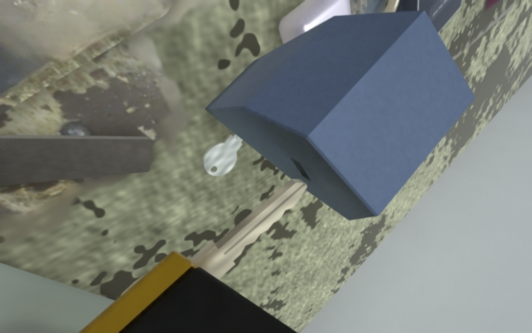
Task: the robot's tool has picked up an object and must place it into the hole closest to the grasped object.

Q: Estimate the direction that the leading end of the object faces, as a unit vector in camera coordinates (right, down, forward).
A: [0.76, -0.62, 0.22]
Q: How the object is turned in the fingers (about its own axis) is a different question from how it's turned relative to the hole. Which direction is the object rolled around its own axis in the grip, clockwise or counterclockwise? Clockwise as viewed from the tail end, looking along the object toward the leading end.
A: clockwise
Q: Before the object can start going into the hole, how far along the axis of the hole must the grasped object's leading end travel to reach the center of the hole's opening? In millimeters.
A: 3.5 mm
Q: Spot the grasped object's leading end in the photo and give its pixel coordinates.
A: [303, 182]
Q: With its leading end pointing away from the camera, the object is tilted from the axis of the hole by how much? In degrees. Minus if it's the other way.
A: +7
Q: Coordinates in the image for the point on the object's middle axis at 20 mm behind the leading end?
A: [254, 225]
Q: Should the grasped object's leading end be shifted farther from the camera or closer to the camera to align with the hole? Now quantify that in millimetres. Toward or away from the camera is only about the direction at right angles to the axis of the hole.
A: 5.5 mm farther
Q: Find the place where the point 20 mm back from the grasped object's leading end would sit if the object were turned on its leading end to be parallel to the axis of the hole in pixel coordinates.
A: [259, 231]
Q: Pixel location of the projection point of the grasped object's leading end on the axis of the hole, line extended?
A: [294, 177]
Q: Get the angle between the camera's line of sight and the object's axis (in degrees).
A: 72
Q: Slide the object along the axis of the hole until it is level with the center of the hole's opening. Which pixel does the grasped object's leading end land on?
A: [311, 173]
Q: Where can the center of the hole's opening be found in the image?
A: [301, 169]
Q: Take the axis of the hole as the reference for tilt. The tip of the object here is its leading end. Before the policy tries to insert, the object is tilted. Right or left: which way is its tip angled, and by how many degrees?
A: Right, 6 degrees
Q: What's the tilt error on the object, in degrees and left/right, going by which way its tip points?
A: 6° right
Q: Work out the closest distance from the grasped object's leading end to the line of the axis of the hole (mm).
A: 6.4
